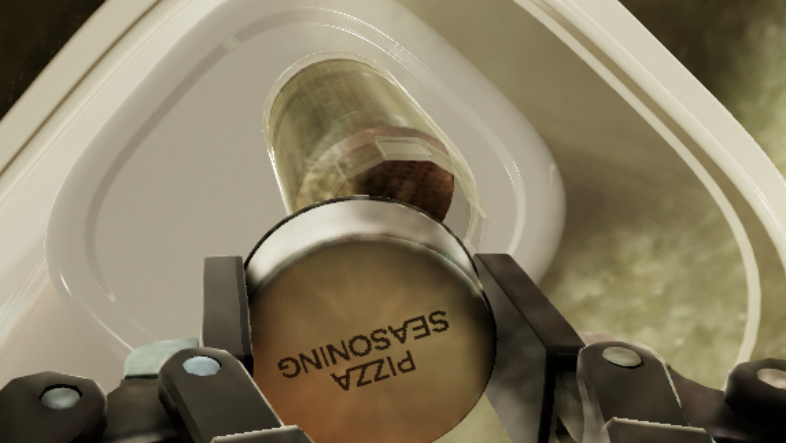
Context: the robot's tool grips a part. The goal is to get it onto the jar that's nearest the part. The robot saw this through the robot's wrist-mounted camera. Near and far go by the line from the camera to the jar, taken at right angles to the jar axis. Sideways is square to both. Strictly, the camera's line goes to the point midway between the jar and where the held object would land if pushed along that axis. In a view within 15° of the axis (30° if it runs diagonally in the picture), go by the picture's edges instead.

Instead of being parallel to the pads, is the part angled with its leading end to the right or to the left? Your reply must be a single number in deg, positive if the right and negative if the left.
4

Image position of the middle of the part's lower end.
x=357, y=308

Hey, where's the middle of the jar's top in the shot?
x=399, y=238

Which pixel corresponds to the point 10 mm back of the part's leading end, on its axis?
x=363, y=338

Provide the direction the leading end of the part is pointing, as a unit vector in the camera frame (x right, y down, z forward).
[0.01, -0.31, 0.95]

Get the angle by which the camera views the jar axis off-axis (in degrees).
29°

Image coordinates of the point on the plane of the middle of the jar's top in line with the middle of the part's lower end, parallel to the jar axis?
x=335, y=253

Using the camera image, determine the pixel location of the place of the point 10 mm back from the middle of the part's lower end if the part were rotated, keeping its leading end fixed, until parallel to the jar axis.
x=368, y=337
